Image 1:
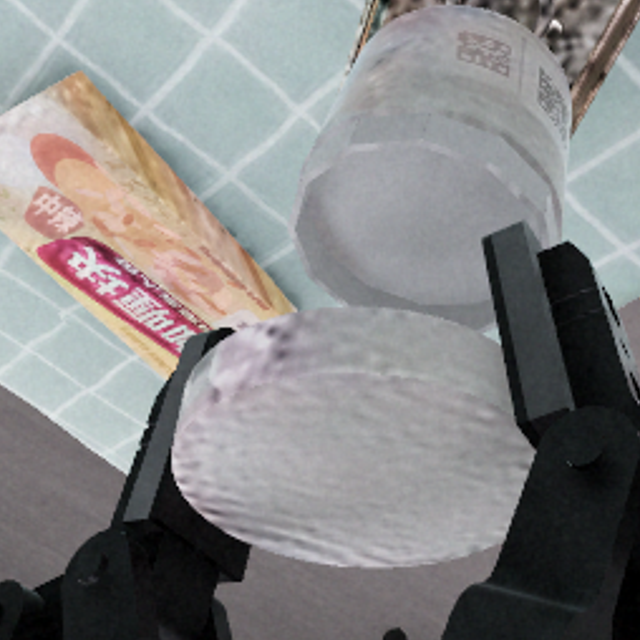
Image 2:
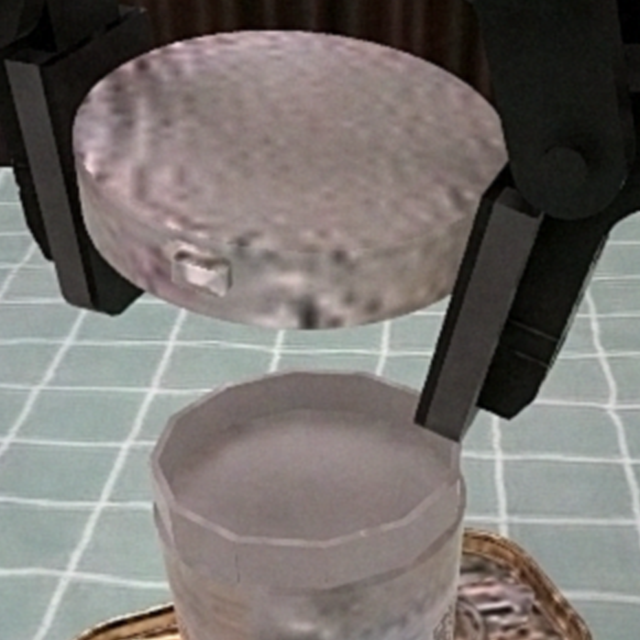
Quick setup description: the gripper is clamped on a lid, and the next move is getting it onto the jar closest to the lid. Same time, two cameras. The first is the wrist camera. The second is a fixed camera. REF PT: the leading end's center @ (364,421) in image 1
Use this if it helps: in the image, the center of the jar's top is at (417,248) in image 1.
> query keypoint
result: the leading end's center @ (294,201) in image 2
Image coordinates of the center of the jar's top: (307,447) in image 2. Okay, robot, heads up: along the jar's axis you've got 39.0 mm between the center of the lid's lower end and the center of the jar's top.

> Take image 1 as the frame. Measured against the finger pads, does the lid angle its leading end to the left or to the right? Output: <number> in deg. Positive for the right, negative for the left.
0
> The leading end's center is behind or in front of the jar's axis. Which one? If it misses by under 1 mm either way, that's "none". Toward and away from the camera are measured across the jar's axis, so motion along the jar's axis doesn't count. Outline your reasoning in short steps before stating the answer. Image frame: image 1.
Image 1: leading end at (364,421), jar at (417,248)
Image 2: leading end at (294,201), jar at (307,447)
Let g be the gap along the axis, d the offset away from image 1's camera, and s the offset to the right in image 1
s ≈ -0.4 mm
In image 1 it looks 27.3 mm out along the axis: 0.71 g + 0.71 d = 27.3
In image 2 it looks 32.5 mm out along the axis: 0.82 g - 0.23 d - 0.52 s = 32.5
Solving: g = 39.2 mm, d = -0.7 mm
So: none
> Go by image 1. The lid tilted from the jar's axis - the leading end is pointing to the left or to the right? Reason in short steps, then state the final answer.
Leading end at (364,421)
10 mm back along its center line: (362,481)
If it were straight, that would be at (348,478)
The difference has a component of 13.7 px to the right
At about 6.99 px/mm, that's 13.7 / 6.99 = 2.0 mm
Its rear end leans asin(2.0 / 10) = 12° that way, so its leading end points to the left
So: left
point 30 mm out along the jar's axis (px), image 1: (380,377)
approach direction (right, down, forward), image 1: [0.23, -0.70, 0.68]
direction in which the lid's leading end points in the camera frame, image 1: [0.04, -0.74, 0.68]
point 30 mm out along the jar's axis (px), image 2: (296,267)
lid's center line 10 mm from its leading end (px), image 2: (296,130)
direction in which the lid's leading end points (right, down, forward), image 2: [-0.07, 0.67, 0.74]
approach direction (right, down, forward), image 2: [0.02, 0.79, 0.61]
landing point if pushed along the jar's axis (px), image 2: (308,444)
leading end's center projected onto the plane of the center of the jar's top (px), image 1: (415,246)
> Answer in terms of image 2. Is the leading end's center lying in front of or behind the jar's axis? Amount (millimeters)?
0.6 mm behind
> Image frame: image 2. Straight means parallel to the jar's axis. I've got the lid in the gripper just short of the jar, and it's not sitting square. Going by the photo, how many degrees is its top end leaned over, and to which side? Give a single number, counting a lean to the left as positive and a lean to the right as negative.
-4°
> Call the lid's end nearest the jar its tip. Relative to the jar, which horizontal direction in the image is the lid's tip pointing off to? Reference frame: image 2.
Left
